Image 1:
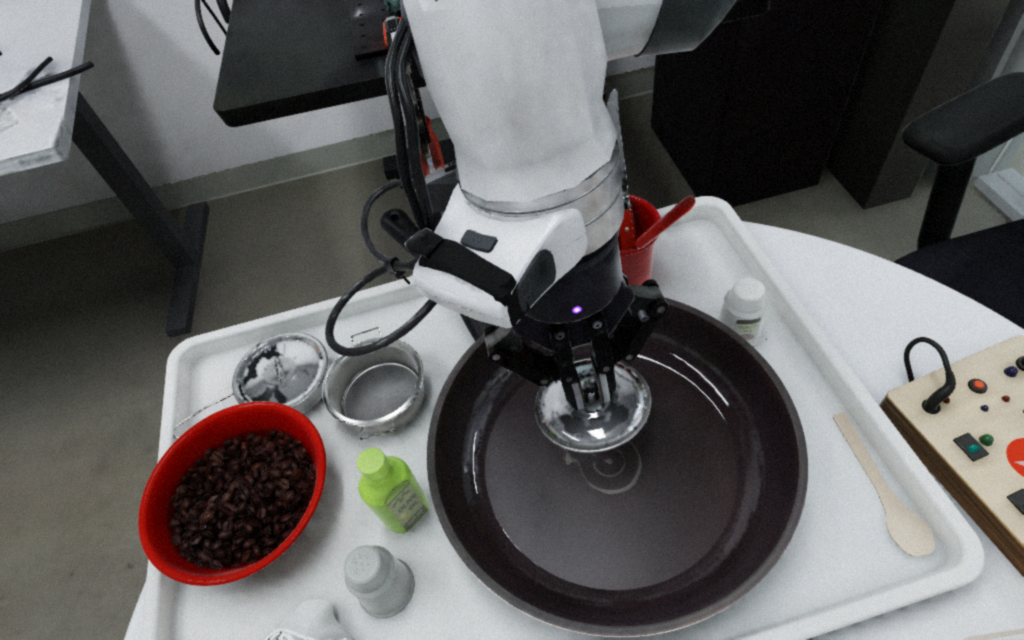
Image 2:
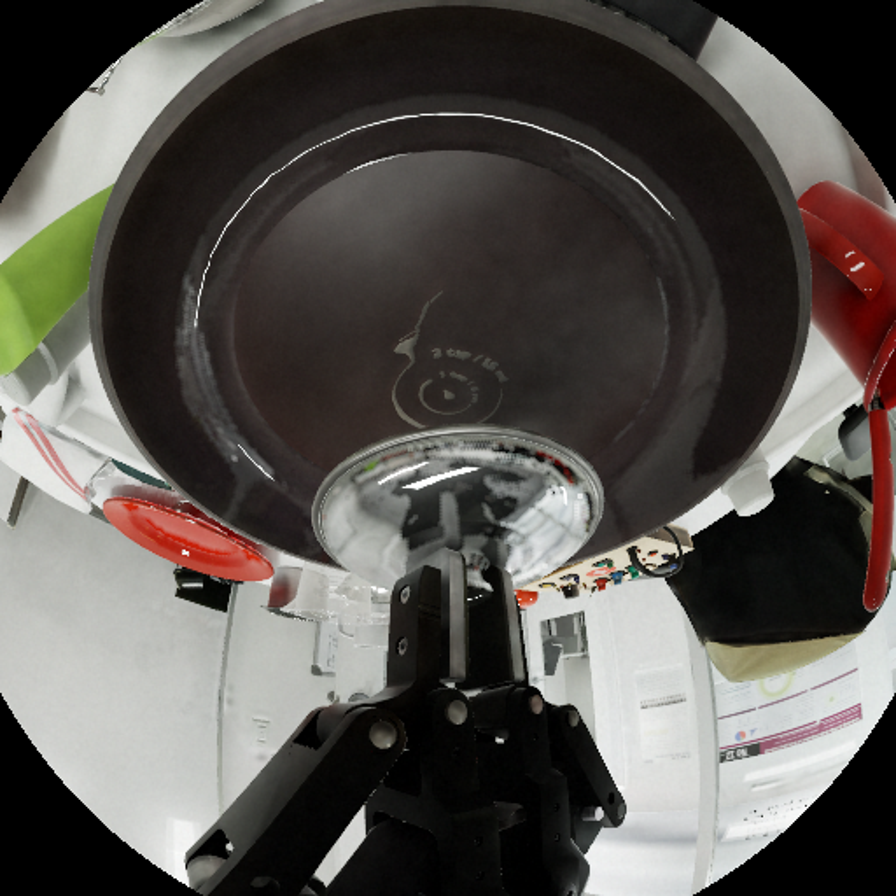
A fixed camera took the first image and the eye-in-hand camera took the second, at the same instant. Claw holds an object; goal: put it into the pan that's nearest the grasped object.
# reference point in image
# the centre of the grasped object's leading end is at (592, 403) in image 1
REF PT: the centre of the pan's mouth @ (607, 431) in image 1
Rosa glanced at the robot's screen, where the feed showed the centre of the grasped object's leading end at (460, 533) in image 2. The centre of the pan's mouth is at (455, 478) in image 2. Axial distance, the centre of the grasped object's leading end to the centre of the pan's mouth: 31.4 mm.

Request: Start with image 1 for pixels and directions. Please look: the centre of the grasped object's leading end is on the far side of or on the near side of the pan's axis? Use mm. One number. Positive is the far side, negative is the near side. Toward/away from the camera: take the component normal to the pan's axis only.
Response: +9.2
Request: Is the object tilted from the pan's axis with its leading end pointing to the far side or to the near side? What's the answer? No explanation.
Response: near side
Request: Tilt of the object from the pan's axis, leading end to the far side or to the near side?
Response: near side
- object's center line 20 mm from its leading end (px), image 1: (588, 388)
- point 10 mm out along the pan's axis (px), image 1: (607, 426)
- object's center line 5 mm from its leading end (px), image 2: (460, 547)
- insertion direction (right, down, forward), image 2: [-0.01, -0.80, 0.60]
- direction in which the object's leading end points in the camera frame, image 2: [-0.04, -0.69, 0.72]
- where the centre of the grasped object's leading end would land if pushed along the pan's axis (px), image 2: (457, 455)
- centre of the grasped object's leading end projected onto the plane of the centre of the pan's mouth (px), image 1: (592, 421)
